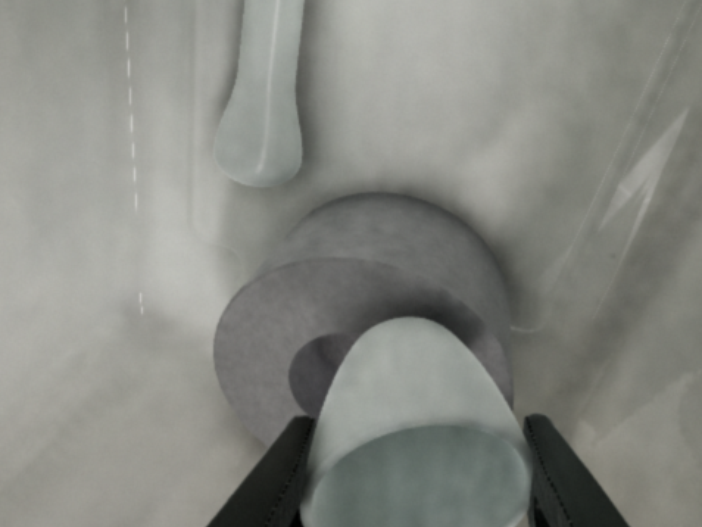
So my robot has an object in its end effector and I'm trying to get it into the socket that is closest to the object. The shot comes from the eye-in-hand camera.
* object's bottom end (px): [404, 358]
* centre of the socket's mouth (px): [358, 390]
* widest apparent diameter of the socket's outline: 145 px
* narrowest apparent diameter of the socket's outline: 103 px
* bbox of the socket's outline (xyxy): [288, 332, 430, 441]
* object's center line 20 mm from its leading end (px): [412, 423]
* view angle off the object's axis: 43 degrees
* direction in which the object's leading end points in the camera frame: [-0.14, -0.42, 0.90]
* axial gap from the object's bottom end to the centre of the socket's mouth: 0.005 m
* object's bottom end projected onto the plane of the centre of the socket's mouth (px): [407, 345]
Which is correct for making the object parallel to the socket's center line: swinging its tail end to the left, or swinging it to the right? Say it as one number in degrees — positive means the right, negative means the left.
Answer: -15
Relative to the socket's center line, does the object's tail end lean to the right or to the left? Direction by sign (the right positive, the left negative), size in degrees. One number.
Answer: 15
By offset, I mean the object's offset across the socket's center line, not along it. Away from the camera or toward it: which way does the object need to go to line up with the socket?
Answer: away
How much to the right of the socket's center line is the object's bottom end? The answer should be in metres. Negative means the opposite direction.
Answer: 0.009
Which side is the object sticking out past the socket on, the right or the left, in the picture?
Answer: right
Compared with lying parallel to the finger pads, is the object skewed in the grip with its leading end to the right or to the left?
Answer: left
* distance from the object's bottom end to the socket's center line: 0.024 m
